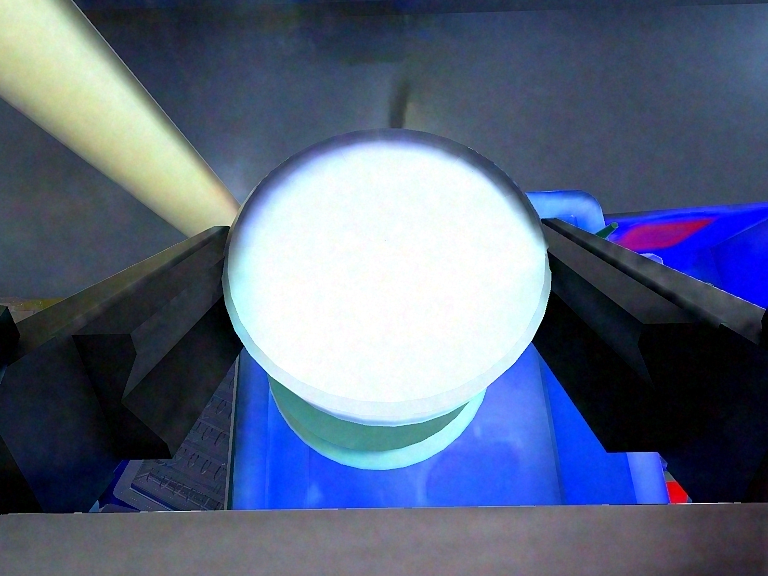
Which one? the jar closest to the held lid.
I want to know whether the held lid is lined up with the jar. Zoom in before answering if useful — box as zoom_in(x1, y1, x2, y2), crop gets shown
zoom_in(160, 50, 620, 510)
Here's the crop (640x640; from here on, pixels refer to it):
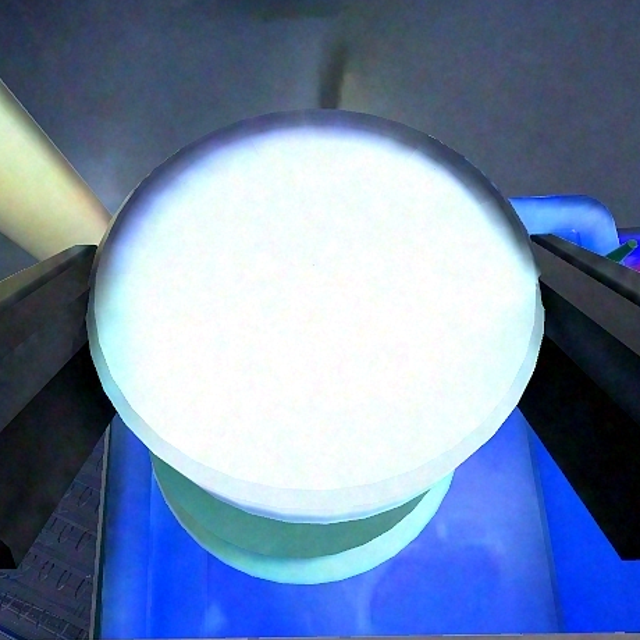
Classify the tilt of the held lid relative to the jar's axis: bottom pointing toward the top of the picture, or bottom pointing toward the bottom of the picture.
down
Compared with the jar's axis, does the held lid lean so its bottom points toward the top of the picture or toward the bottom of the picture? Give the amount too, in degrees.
9° down
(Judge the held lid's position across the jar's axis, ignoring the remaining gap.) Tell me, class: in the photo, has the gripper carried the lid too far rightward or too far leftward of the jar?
It has carried it too far rightward.
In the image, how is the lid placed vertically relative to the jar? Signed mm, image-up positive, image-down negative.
+9.4 mm
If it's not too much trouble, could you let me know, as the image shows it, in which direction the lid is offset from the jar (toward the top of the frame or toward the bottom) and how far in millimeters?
Toward the top of the frame, 9.4 mm
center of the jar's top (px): x=299, y=387
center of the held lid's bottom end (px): x=315, y=325
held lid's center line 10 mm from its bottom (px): x=314, y=298
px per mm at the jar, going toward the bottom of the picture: 5.2
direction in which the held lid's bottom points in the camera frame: [0.02, 0.43, 0.90]
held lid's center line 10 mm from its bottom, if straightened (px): x=314, y=307
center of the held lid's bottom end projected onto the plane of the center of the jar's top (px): x=315, y=340
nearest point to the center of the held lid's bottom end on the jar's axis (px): x=297, y=377
